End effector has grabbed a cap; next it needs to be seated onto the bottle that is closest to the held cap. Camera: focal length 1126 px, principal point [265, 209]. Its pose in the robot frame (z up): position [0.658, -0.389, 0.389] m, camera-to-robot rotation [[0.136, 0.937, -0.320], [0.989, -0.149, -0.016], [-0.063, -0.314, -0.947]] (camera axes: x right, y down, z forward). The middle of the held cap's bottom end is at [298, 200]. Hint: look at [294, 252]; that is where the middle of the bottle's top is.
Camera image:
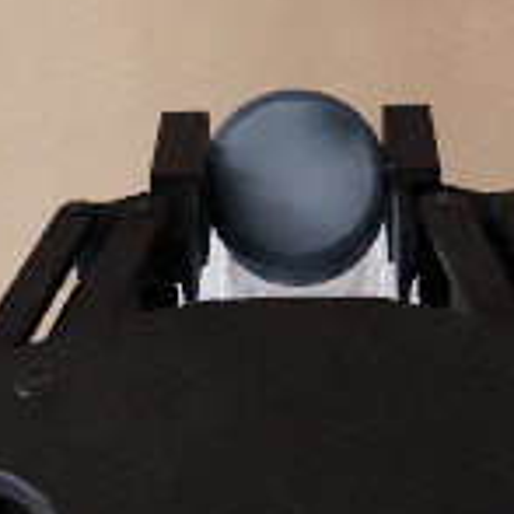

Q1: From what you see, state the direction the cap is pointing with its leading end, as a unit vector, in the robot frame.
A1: [-0.11, 0.02, -0.99]
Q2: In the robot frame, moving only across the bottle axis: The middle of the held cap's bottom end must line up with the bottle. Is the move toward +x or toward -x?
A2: +x
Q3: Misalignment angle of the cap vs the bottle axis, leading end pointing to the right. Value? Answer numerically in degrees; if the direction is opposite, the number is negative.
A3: 1
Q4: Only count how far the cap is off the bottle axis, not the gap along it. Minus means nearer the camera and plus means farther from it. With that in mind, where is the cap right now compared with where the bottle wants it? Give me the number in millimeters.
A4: +7.6 mm
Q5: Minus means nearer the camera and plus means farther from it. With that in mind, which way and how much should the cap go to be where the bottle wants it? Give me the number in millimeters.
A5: -7.6 mm
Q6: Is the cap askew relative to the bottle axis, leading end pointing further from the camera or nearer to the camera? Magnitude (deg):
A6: further, 6°
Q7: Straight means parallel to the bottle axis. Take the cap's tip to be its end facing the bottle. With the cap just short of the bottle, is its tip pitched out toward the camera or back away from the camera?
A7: Back away from the camera
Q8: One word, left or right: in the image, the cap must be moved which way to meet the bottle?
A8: left
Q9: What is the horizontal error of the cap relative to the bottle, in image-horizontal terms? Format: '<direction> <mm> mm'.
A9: right 1.7 mm
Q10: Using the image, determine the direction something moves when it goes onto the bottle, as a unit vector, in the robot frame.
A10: [0.00, 0.00, -1.00]
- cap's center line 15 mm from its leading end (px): [294, 180]
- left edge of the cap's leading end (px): [210, 211]
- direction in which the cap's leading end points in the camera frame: [0.07, 0.21, 0.98]
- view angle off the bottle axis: 16°
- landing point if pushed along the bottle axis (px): [299, 211]
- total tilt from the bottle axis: 6°
